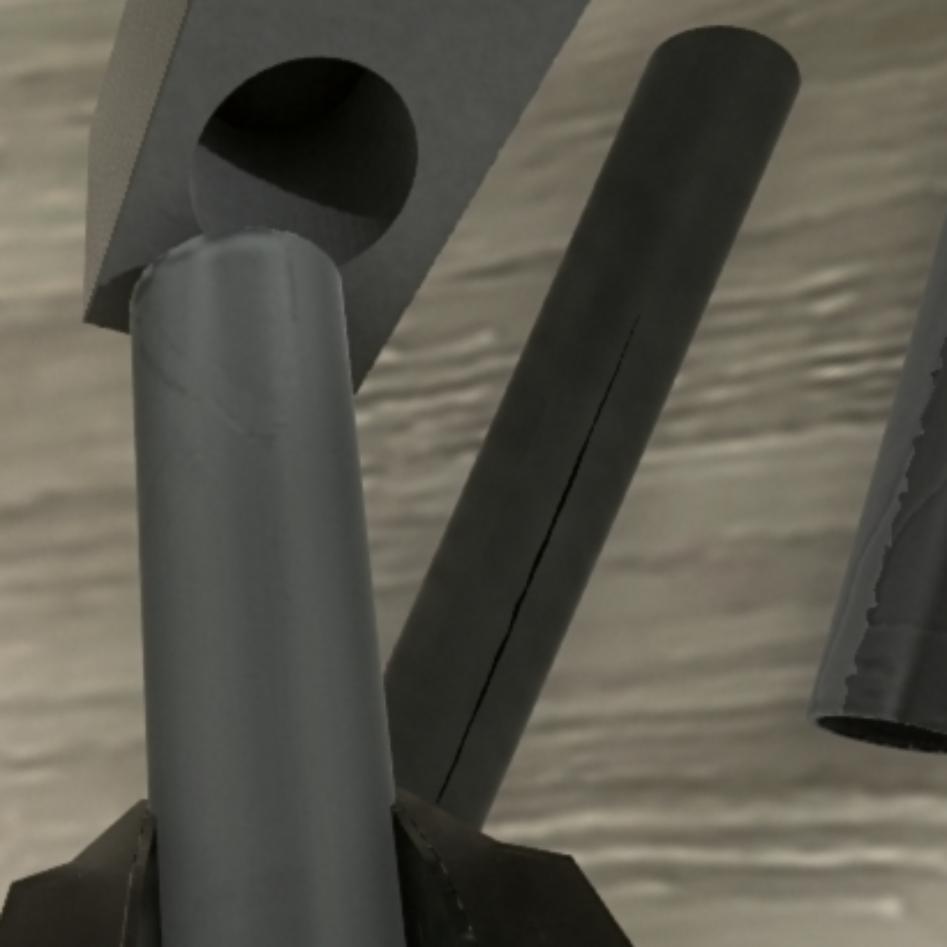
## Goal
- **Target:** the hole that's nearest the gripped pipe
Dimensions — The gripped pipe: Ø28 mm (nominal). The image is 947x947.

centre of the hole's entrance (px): (302, 176)
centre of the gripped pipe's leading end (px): (234, 301)
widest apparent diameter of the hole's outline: 240 px
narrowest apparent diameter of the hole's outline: 207 px
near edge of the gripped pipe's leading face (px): (220, 227)
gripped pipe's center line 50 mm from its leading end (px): (259, 650)
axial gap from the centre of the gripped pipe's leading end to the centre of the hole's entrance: 10.2 mm
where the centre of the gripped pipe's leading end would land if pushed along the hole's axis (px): (230, 256)
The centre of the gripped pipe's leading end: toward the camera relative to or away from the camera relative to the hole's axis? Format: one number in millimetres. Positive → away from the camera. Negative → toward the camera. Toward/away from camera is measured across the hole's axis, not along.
9.3
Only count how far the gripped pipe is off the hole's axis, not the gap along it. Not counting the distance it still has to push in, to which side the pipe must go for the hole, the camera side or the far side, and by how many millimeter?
To the camera side, 9.3 mm.
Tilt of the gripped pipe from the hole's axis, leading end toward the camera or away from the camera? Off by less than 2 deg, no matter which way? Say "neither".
toward
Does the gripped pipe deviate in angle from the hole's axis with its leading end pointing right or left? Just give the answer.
right
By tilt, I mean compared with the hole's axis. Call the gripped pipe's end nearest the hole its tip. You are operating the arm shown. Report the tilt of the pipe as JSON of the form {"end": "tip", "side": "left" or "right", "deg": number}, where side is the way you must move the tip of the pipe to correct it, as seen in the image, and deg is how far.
{"end": "tip", "side": "left", "deg": 2}
